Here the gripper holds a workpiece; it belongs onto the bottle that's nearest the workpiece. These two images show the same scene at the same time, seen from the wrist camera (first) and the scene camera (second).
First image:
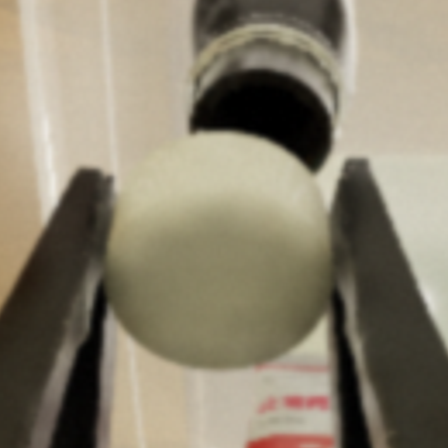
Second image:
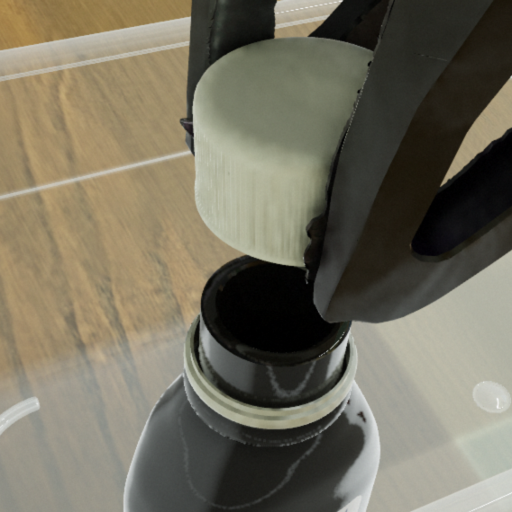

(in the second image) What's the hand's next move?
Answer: Tilt the workpiece's back end 5 degrees right and 4 degrees closer to the camera, pivoting on its leading end. Move the workpiece 1.7 mm left and 2.8 mm farther from the camera. Then push it straight on.
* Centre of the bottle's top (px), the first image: (260, 136)
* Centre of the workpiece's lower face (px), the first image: (220, 224)
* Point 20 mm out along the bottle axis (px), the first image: (249, 200)
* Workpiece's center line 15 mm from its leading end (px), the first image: (218, 287)
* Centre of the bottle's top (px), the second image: (278, 304)
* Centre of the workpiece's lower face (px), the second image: (305, 194)
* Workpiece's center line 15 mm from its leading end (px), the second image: (309, 99)
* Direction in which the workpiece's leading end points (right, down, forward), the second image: [-0.07, 0.67, 0.74]
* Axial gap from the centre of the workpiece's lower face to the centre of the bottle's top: 26.7 mm
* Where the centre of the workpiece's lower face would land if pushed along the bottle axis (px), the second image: (286, 319)
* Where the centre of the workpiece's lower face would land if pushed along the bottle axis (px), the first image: (240, 135)
